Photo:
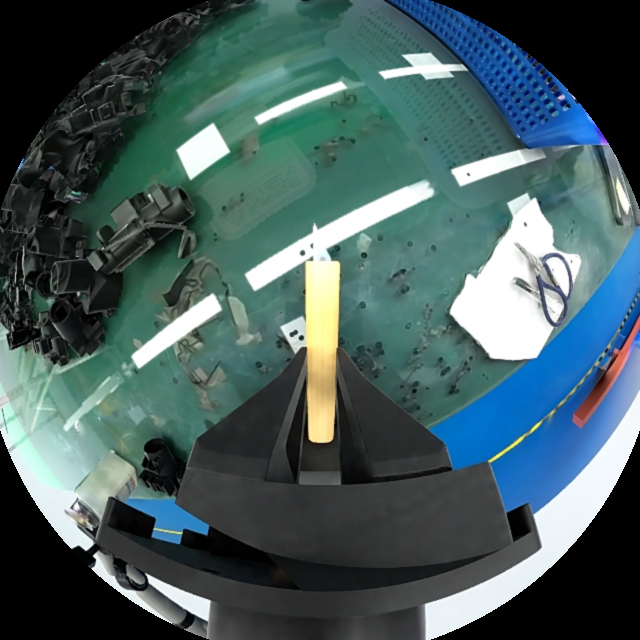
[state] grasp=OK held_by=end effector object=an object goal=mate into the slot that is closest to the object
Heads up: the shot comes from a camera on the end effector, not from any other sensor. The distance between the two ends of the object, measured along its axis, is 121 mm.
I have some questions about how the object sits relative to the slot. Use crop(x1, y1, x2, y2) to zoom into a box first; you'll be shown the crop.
crop(270, 370, 370, 470)
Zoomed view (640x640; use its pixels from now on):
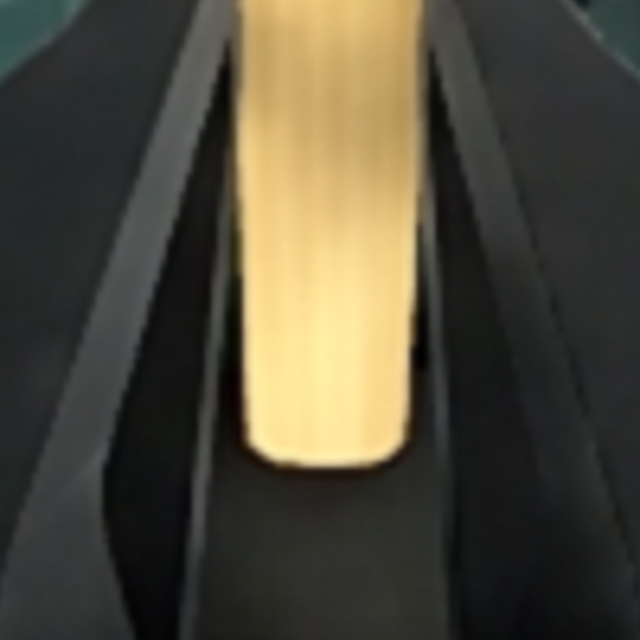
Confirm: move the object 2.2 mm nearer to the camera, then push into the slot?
No. That move goes the wrong way. Tilt the object's tail end 16° nearer to the camera, pivoting on its leading end. Move the object 2.2 mm further from the camera. Then push it straight in.
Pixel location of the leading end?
x=326, y=447
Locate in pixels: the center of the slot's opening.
x=326, y=441
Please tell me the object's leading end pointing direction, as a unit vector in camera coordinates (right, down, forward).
[-0.01, 0.96, 0.26]
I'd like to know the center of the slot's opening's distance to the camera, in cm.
15.2 cm
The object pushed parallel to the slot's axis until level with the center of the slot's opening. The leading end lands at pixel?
x=326, y=460
